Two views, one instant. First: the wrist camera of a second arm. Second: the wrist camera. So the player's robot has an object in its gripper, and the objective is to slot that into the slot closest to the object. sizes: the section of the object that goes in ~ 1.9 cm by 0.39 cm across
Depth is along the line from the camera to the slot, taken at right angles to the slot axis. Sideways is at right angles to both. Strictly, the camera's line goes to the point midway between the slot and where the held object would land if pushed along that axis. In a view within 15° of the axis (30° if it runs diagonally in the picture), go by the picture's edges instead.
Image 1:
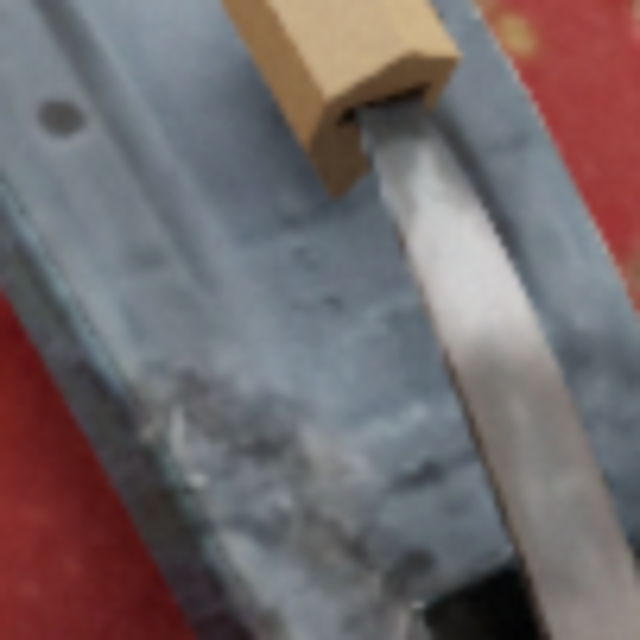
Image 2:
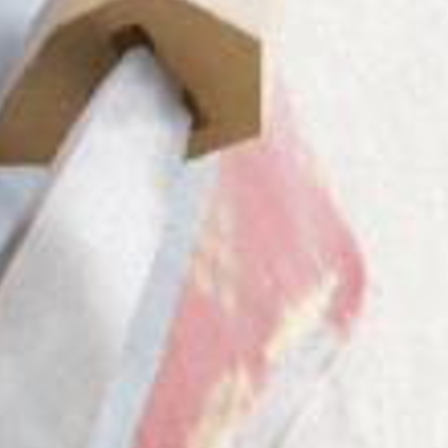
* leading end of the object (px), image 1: (387, 106)
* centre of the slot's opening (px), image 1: (383, 104)
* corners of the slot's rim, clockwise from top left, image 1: (342, 110), (432, 81), (423, 99), (334, 128)
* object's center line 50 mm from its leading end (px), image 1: (486, 332)
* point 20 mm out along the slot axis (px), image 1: (431, 189)
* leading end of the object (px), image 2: (162, 83)
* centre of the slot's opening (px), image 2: (159, 80)
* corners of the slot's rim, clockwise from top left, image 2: (103, 36), (138, 20), (213, 124), (179, 137)
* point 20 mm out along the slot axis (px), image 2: (136, 153)
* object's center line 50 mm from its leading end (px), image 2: (81, 258)
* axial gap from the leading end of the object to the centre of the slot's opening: 0.9 mm
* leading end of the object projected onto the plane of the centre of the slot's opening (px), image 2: (163, 80)
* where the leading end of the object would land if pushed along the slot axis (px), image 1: (385, 102)

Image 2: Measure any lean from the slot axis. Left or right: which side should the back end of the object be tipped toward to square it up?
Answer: Right

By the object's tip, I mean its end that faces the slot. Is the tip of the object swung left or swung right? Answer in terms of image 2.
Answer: It's swung right.

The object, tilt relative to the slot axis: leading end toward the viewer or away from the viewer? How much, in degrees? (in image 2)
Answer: away, 5 degrees
